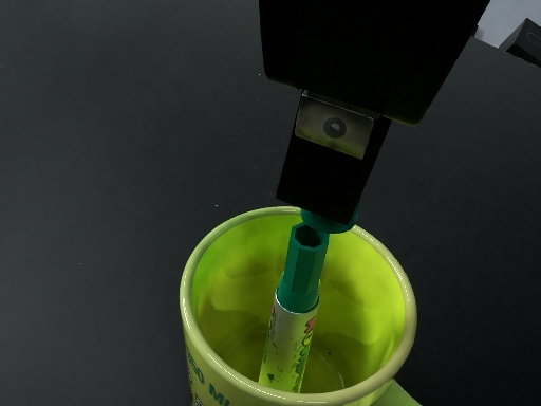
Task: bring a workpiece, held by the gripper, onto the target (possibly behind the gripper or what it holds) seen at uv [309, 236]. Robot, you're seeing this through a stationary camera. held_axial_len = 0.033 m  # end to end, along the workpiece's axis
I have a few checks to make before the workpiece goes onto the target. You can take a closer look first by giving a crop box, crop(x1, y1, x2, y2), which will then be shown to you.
crop(270, 170, 380, 280)
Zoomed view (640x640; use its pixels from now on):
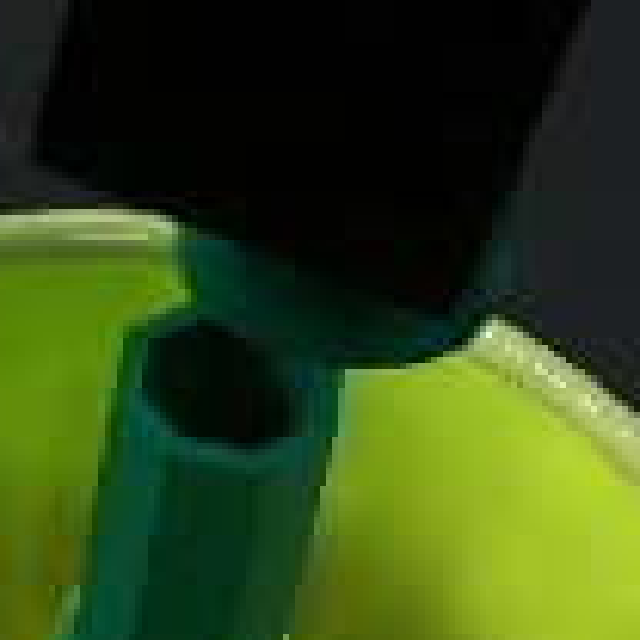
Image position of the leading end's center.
(340, 263)
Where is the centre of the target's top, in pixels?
(228, 382)
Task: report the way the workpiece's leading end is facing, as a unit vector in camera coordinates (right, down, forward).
[-0.03, 0.78, 0.62]
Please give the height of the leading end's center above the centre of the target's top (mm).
9.6
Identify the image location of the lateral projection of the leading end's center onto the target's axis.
(254, 256)
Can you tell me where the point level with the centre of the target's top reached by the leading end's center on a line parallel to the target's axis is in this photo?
(311, 389)
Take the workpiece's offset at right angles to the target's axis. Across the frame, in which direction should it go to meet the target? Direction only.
left
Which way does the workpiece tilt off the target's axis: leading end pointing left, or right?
Right
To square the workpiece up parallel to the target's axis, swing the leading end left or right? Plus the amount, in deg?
4.1° left
